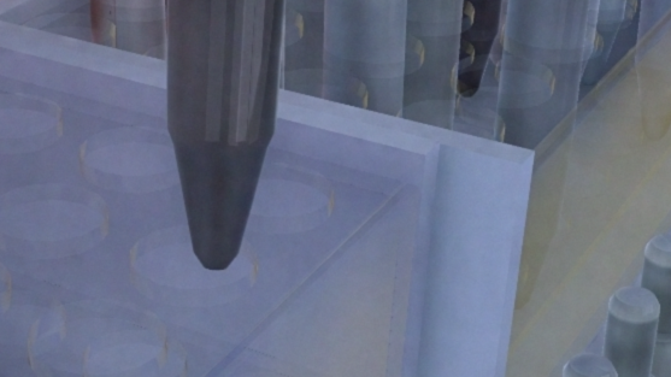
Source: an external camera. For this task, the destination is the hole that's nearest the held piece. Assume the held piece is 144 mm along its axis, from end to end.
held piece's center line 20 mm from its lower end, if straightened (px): (225, 73)

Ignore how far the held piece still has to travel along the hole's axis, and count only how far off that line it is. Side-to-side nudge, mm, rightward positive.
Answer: -2.1 mm

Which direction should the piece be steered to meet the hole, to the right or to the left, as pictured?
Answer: It should be steered to the left.

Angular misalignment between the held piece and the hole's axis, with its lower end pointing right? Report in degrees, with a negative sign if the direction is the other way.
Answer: 0
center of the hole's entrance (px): (193, 257)
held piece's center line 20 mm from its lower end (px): (223, 59)
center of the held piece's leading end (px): (215, 266)

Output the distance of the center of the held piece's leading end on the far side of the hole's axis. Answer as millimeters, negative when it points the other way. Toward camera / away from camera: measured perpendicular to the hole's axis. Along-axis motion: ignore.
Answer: -5.3

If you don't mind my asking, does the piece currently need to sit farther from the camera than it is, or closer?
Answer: farther
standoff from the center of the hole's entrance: 2.2 mm

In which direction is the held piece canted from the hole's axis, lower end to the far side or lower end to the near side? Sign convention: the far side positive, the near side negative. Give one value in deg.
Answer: -12

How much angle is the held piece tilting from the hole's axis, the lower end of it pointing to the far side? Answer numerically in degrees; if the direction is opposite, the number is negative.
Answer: -12
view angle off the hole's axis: 60°
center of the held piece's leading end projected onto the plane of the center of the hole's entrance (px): (214, 286)
